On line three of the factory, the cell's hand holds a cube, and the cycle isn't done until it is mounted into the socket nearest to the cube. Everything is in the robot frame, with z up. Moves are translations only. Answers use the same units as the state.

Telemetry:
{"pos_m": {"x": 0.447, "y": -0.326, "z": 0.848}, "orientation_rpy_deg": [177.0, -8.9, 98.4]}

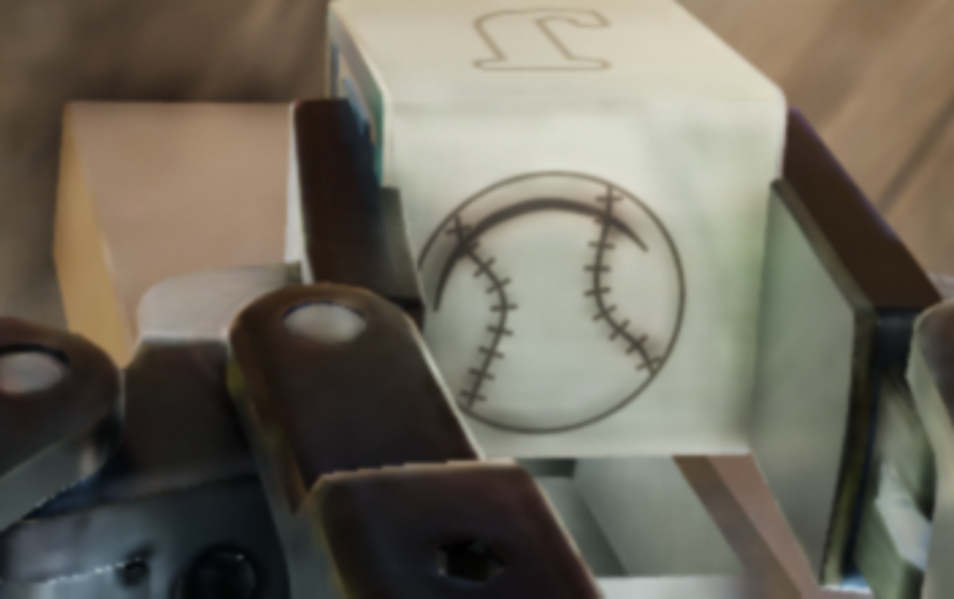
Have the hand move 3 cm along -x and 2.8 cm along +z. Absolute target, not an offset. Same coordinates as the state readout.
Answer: {"x": 0.417, "y": -0.326, "z": 0.876}

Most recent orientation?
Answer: [177.0, -8.9, 98.4]
